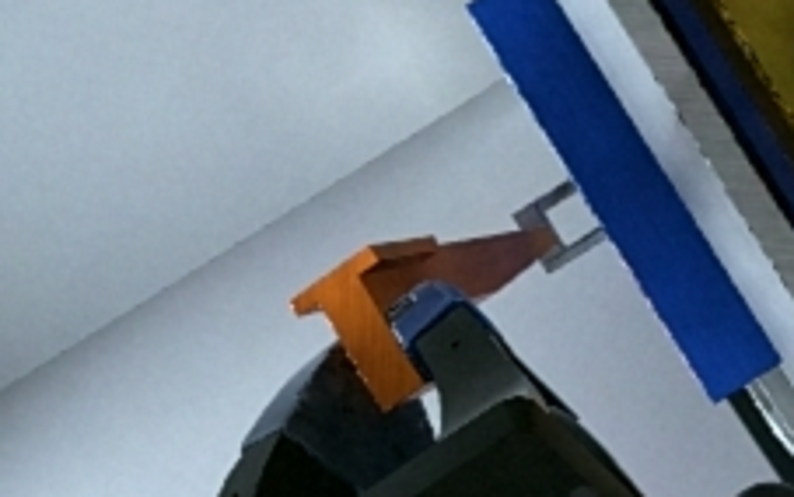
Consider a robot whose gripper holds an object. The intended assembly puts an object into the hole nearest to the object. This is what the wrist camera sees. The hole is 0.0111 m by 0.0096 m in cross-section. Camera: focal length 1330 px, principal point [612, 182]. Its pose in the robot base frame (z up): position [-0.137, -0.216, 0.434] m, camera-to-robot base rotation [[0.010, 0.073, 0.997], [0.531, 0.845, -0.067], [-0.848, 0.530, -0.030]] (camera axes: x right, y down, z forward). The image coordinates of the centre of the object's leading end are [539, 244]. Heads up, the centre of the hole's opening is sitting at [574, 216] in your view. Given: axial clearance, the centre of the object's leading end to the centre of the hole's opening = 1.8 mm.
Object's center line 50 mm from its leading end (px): [462, 260]
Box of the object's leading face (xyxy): [519, 224, 560, 263]
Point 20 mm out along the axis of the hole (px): [573, 216]
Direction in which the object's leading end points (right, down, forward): [0.24, -0.02, 0.97]
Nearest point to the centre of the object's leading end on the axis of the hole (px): [574, 216]
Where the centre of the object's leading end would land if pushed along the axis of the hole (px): [540, 244]
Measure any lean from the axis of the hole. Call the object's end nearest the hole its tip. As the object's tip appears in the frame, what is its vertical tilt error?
Tip tilted up
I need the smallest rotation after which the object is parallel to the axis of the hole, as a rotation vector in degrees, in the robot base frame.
[-1, -14, -6]
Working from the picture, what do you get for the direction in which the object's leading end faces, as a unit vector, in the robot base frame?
[0.97, 0.05, -0.24]
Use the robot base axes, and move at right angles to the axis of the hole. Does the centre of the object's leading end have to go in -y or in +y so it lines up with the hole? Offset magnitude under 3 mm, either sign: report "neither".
neither
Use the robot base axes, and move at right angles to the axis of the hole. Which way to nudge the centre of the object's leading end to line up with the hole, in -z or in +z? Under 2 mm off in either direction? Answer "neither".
-z
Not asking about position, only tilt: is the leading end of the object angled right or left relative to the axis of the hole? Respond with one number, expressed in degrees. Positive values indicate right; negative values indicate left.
15
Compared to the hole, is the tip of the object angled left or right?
Right.
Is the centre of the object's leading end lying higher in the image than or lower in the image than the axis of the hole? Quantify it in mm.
Lower, 6.2 mm
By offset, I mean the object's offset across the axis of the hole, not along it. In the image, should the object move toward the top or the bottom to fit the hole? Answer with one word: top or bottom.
top
